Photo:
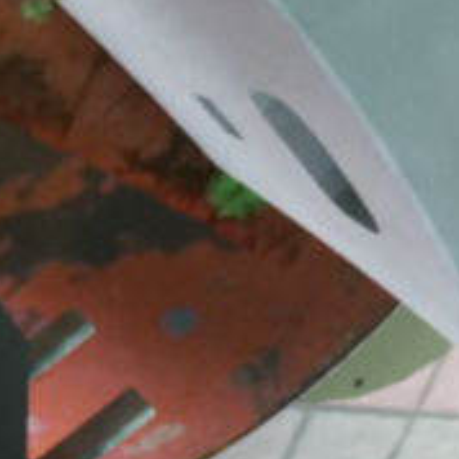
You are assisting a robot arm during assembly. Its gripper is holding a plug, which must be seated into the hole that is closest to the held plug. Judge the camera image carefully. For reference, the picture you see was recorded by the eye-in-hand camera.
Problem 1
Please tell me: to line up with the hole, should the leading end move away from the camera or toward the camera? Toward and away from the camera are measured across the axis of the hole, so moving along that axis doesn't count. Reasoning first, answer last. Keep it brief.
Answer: Leading end at (115, 359), hole at (316, 162)
Gap along the axis ≈ 32.9 mm
Pushed straight in, it lands at (326, 157)
Its miss has a component of 11.1 px toward the camera
Scale that way ≈ 1.89 px/mm
Offset = 11.1 / 1.89 = 5.9 mm
=> away
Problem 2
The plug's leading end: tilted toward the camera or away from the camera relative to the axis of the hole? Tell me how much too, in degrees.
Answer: 18° away
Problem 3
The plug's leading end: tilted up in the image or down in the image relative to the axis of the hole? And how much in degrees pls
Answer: 4° down
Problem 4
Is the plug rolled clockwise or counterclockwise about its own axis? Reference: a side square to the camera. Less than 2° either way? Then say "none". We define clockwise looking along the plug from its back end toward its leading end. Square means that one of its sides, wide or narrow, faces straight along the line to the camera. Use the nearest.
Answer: clockwise
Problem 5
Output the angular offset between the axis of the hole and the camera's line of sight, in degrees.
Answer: 78
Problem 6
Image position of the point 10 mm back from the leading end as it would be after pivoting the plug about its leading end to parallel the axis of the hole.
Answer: (54, 414)
